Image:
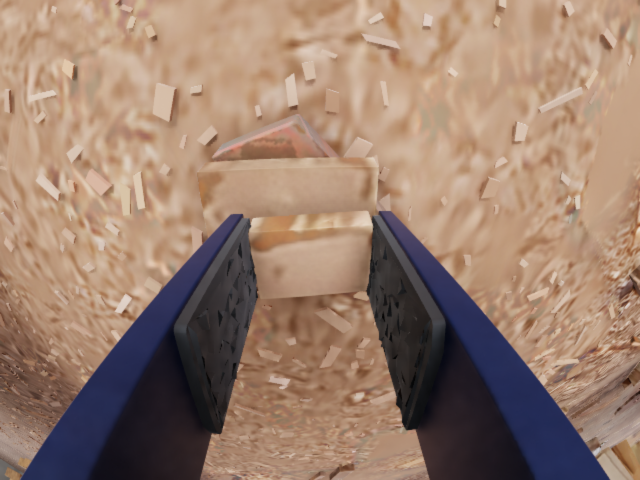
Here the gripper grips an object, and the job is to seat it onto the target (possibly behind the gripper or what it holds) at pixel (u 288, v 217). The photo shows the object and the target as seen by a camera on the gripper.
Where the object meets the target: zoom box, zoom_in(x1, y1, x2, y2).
zoom_in(140, 20, 480, 360)
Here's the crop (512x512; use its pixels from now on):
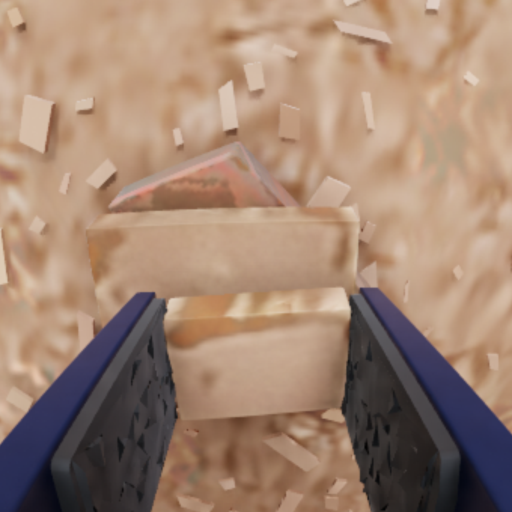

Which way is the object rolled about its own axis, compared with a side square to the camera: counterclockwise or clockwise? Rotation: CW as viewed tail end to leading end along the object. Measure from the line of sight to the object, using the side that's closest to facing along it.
Counterclockwise

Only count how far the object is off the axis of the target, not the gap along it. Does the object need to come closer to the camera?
Yes.

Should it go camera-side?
Yes.

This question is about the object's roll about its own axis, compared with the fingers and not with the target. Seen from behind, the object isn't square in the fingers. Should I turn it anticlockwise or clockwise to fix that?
clockwise

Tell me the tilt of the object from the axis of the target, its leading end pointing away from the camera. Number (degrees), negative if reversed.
2
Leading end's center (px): x=259, y=345
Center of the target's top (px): x=223, y=297
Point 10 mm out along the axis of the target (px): x=220, y=324
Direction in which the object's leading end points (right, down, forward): [-0.02, -0.53, 0.85]
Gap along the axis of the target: 8.3 mm
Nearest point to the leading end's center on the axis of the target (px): x=220, y=319
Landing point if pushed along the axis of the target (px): x=259, y=322
